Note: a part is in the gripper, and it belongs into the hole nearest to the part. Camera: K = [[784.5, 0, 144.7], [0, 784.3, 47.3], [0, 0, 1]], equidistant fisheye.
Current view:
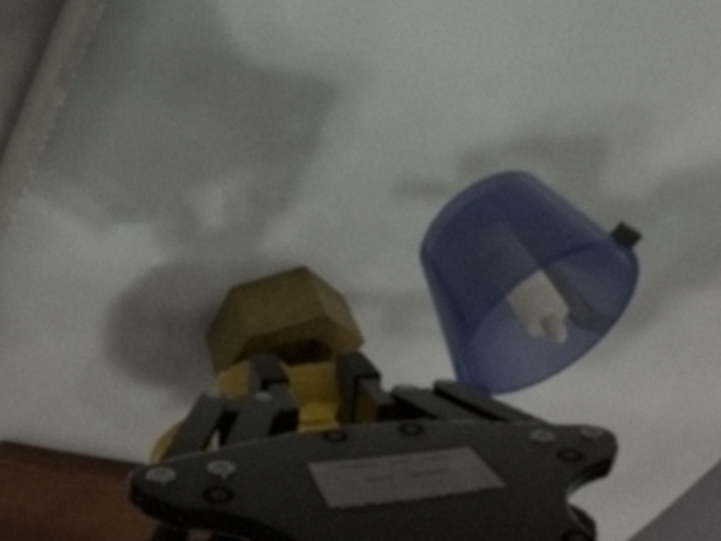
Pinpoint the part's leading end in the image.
[252, 380]
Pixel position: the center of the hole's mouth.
[293, 365]
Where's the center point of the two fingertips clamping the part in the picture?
[303, 382]
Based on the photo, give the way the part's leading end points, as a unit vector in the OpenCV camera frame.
[-0.10, -0.54, 0.84]
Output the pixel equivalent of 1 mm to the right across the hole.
3.2
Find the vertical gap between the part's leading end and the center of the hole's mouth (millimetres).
2.9 mm
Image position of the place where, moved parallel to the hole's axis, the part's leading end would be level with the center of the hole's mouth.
[250, 373]
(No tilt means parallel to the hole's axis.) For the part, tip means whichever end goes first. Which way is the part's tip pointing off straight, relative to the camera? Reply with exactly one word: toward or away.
toward
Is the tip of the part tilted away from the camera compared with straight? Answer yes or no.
no
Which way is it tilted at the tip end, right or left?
right
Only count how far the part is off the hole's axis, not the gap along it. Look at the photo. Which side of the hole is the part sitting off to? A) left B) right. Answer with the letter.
A
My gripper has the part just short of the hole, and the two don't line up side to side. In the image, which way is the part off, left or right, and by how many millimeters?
Left, 13.4 mm
